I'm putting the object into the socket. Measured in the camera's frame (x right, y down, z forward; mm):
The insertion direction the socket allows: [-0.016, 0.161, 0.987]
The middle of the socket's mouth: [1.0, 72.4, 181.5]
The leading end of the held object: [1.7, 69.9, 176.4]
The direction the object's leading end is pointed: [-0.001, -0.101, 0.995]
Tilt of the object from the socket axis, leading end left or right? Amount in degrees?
Right, 0.8°

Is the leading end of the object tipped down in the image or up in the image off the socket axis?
Up

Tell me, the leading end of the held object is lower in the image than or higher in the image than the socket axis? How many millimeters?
Higher, 2 mm

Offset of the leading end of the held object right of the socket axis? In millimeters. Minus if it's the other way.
1
